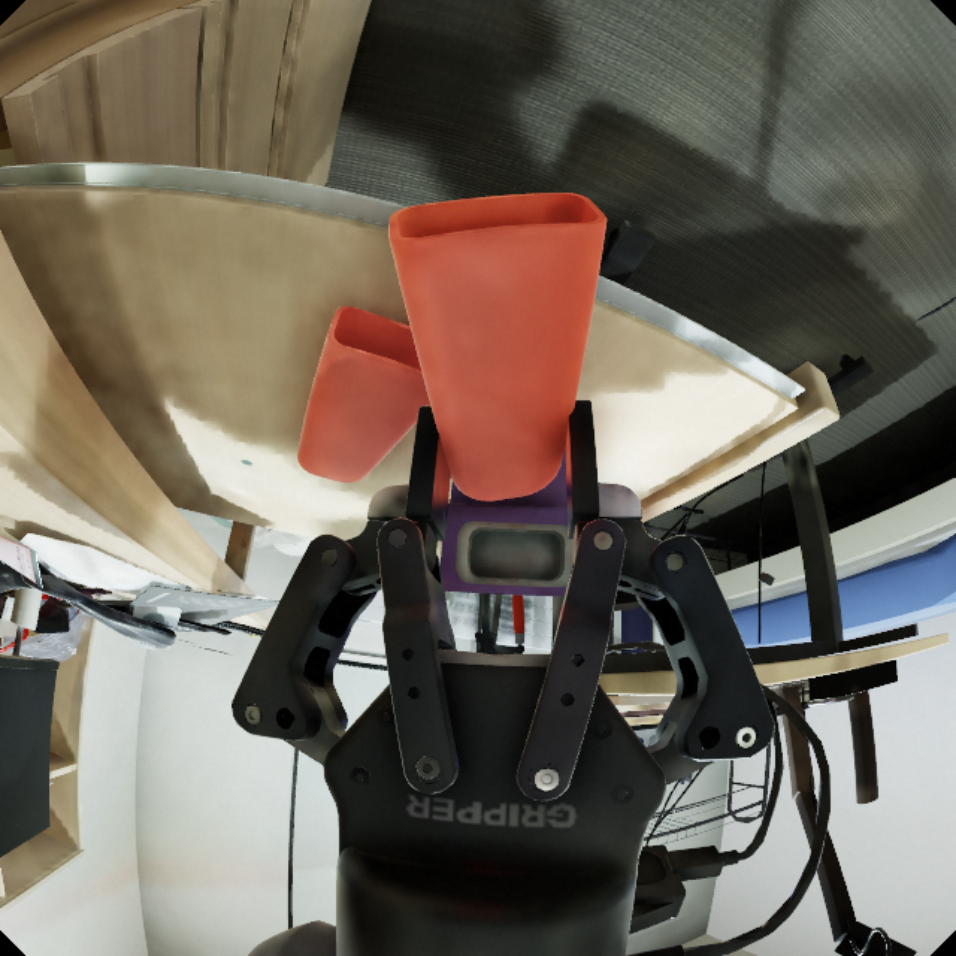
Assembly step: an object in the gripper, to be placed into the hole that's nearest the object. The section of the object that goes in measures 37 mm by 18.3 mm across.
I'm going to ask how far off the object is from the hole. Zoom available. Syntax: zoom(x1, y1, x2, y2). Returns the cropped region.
zoom(200, 110, 730, 640)
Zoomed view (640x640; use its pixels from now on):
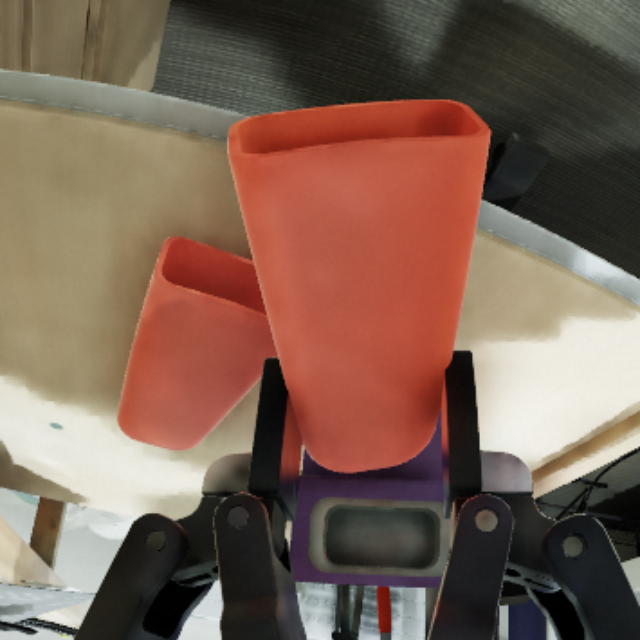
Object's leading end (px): [367, 451]
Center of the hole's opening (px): [381, 537]
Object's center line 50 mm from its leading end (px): [364, 333]
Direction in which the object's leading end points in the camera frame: [0.06, 0.56, 0.82]
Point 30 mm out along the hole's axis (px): [385, 532]
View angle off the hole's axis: 3°

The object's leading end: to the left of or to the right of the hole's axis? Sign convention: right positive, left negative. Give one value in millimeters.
-5

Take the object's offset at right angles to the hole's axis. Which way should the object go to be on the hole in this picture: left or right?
right

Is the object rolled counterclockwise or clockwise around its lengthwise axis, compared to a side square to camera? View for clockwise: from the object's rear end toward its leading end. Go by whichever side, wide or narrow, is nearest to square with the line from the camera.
Counterclockwise

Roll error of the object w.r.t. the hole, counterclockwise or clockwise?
Counterclockwise

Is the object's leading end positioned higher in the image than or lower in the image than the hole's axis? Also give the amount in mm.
Higher, 26 mm

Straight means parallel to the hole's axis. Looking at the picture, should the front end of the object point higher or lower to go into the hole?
higher

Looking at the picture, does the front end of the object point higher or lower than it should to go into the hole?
lower

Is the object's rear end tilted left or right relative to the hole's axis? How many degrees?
Left, 1°

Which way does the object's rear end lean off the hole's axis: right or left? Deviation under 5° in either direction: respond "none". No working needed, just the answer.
none

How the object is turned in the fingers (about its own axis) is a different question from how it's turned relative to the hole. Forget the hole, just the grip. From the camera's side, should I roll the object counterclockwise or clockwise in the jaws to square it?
clockwise

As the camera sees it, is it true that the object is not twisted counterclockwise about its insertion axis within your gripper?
No
